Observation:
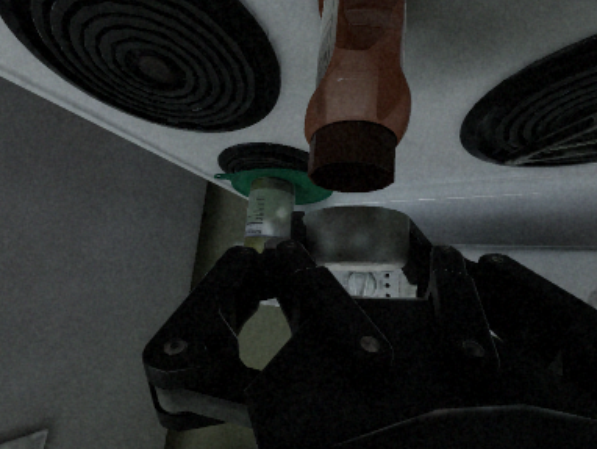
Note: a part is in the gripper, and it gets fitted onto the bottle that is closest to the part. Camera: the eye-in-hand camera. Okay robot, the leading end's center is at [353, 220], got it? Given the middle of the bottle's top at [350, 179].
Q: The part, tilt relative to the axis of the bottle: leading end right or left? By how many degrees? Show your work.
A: Leading end at [353, 220]
20 mm back along its center line: [353, 259]
If it were straight, that would be at [351, 259]
The difference has a component of 2.4 px right
At about 2.02 px/mm, that's 2.4 / 2.02 = 1.2 mm
Its rear end leans asin(1.2 / 20) = 3° that way, so its leading end points left
Answer: 3 deg left
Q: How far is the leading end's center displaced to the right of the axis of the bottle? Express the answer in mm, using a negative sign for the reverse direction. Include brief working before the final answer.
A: Leading end at [353, 220], bottle at [350, 179]
Gap along the axis ≈ 24.8 mm
Pushed straight on, it lands at [356, 176]
Its miss has a component of 6.1 px right
Scale that way ≈ 1.86 px/mm
Offset = 6.1 / 1.86 = 3.3 mm
Answer: 3.3
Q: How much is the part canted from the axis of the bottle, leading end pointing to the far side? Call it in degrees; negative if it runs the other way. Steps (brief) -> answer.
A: If it were straight, the part would be seen about 76° from end-on
It's seen about 75° from end-on
Its rear end leans 76 - 75 = 1° to the near side, so its leading end points to the far side
Answer: 1
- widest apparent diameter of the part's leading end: 107 px
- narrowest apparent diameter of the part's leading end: 27 px
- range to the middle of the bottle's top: 16.9 cm
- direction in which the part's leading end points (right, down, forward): [0.05, -0.97, 0.23]
